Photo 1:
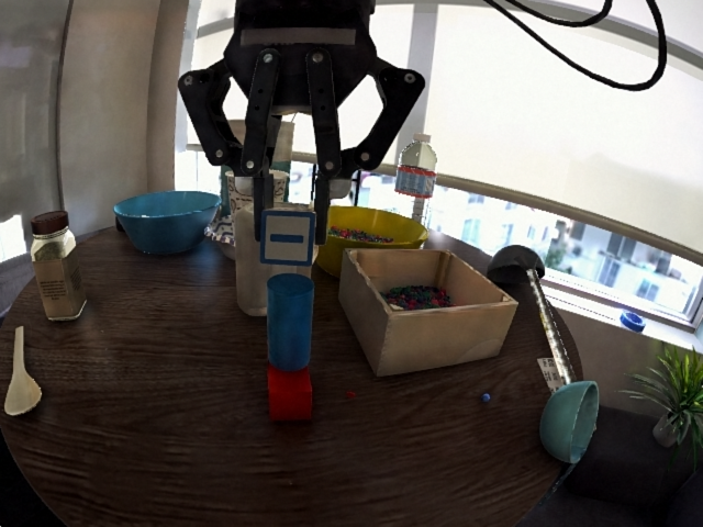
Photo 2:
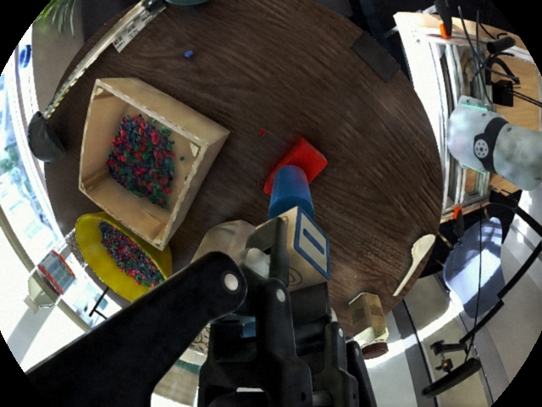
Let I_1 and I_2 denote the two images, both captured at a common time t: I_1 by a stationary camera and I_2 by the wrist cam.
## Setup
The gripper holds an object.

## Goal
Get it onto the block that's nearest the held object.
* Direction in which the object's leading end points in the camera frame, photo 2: [0.17, -0.60, 0.78]
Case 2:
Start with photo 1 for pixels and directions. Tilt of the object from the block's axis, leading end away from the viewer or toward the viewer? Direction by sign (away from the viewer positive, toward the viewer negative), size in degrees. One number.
-10
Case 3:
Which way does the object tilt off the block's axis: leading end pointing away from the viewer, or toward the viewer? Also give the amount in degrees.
Toward, 10°
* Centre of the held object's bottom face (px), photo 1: x=290, y=259
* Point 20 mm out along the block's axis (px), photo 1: x=291, y=252
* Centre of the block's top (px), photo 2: x=291, y=217
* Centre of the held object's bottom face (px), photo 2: x=292, y=232
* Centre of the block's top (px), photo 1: x=290, y=282
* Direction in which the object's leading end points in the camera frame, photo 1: [-0.06, 0.97, 0.22]
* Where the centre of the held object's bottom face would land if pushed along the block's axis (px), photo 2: x=291, y=217
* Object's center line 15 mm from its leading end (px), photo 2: x=289, y=252
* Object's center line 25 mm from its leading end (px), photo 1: x=292, y=217
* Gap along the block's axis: 15.4 mm
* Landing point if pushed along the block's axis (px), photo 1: x=289, y=282
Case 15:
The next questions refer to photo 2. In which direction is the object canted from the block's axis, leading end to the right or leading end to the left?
Right
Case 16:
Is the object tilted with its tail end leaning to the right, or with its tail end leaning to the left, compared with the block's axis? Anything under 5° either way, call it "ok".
Left
